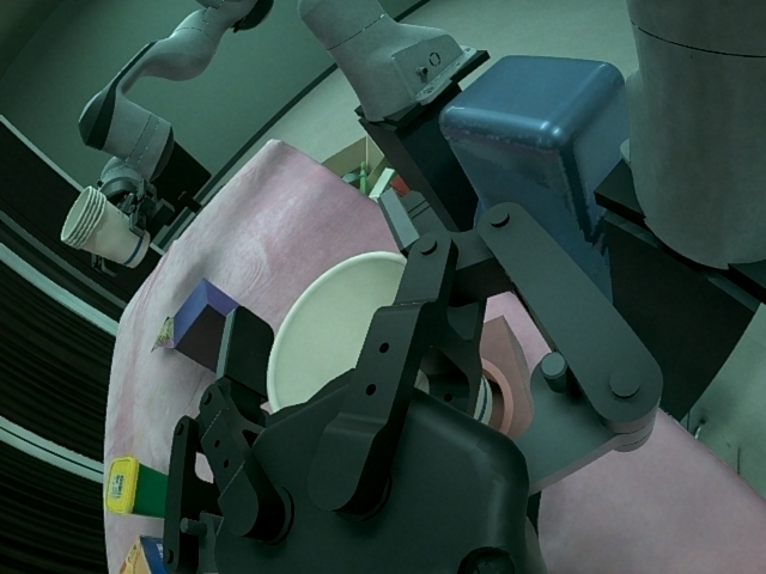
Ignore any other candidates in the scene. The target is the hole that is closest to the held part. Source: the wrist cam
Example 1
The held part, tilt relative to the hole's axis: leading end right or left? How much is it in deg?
1 degree right
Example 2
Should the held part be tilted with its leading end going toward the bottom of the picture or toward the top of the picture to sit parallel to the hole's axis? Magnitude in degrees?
1 degree up
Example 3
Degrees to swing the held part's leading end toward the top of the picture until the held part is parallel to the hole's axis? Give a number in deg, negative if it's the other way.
1
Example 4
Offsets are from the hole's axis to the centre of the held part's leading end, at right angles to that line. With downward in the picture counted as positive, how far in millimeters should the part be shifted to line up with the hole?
-2 mm
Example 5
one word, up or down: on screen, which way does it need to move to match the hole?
up
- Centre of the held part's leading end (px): (444, 408)
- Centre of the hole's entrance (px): (452, 411)
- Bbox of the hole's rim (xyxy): [405, 362, 504, 464]
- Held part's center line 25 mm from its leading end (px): (421, 393)
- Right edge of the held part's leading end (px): (492, 396)
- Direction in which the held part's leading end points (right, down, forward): [0.55, 0.52, 0.65]
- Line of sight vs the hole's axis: 27 degrees
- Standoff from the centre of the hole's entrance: 15 mm
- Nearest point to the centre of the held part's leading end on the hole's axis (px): (441, 404)
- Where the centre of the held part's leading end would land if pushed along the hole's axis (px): (455, 414)
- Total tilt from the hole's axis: 2 degrees
